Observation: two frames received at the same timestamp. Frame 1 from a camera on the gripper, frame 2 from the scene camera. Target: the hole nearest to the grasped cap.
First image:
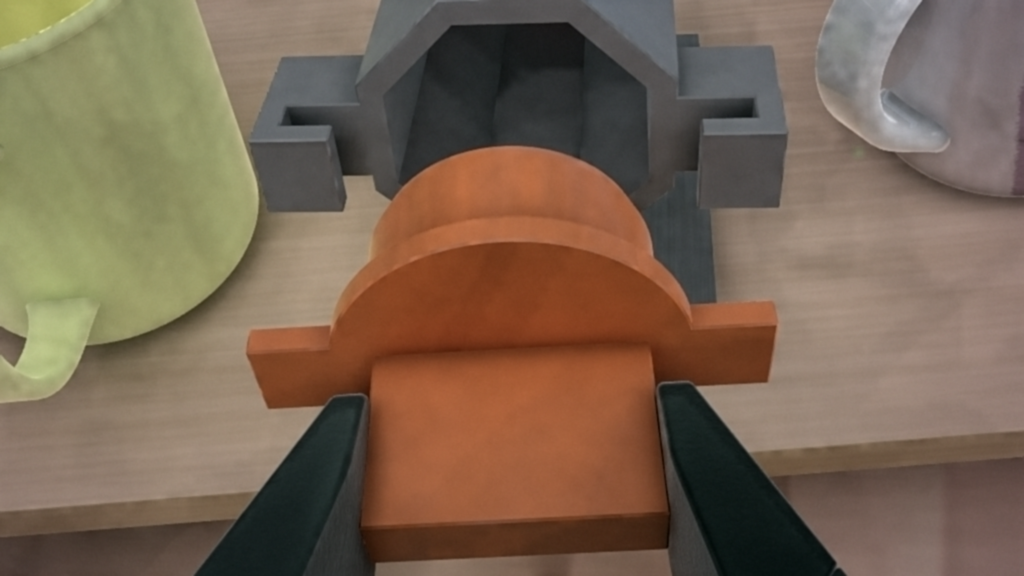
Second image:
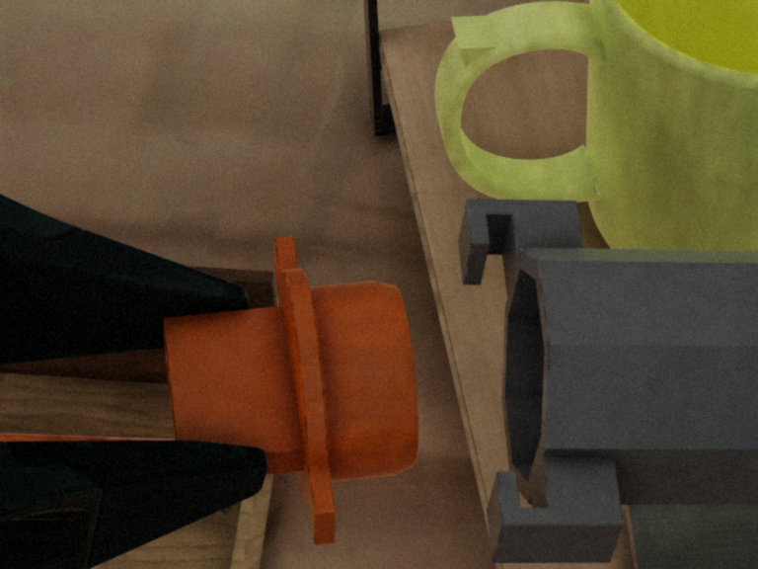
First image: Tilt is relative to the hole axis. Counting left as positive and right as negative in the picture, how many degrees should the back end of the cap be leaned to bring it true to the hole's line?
5°

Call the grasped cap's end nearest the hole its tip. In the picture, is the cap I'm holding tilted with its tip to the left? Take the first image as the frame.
Yes

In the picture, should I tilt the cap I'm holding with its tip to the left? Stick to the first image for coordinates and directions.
No

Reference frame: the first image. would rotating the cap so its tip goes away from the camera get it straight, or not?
yes

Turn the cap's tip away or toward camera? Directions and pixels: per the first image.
away

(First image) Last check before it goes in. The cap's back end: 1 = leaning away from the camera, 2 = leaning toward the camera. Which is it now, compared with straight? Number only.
1
